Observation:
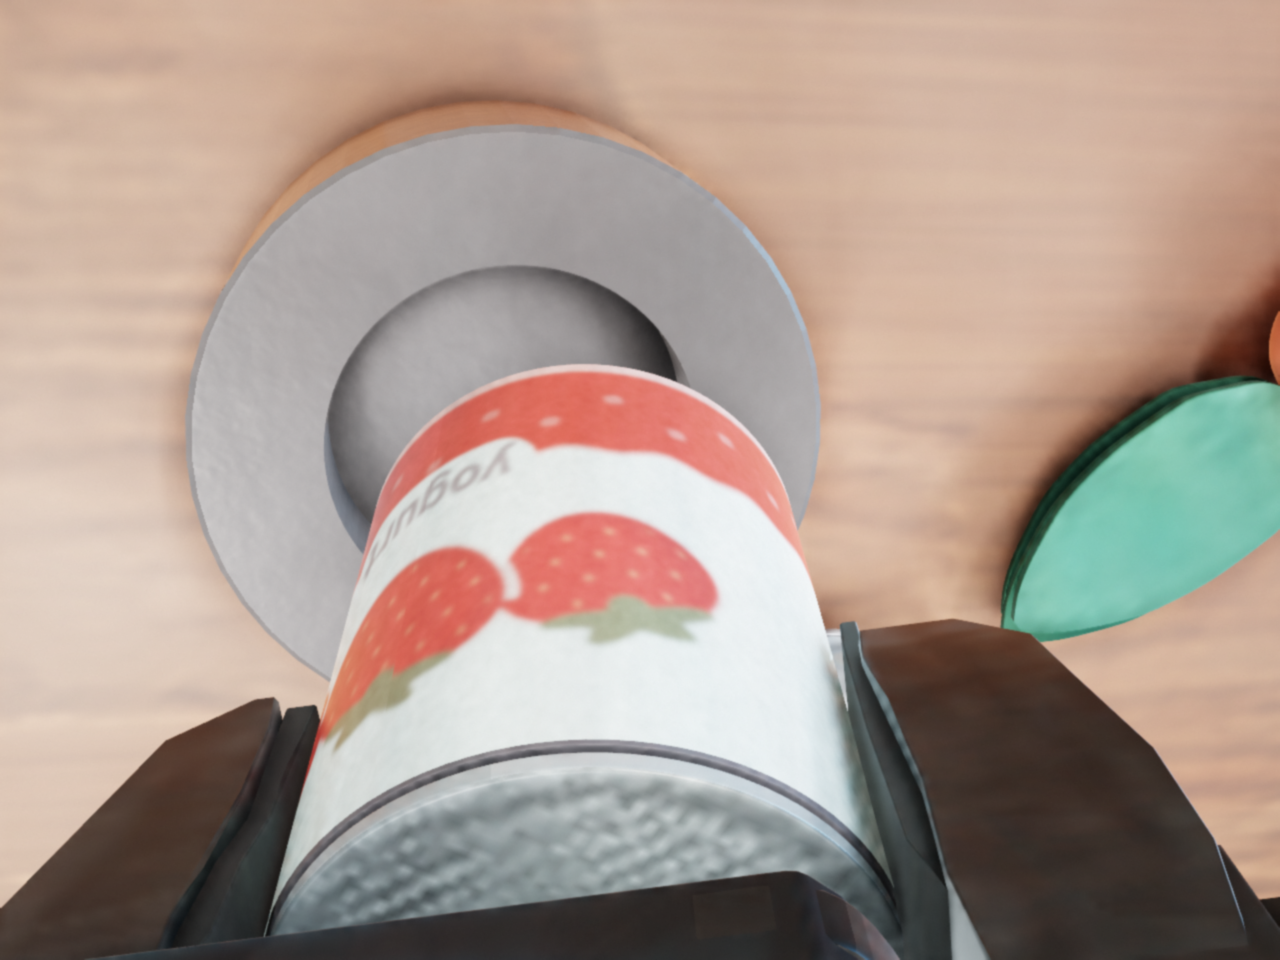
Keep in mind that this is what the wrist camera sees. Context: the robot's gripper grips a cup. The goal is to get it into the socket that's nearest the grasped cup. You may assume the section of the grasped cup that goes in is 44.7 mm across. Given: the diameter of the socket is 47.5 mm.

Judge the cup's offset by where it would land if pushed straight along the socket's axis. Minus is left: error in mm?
4 mm

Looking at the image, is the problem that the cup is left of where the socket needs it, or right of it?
It's right of it.

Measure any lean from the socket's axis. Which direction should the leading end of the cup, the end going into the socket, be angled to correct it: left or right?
left

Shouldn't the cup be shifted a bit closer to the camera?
Yes

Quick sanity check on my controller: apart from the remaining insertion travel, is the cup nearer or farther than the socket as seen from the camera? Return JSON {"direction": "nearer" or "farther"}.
{"direction": "farther"}

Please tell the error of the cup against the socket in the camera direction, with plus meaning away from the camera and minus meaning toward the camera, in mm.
+2 mm

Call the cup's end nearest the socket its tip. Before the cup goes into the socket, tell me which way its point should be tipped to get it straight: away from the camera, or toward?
Away

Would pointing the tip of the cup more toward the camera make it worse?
Yes
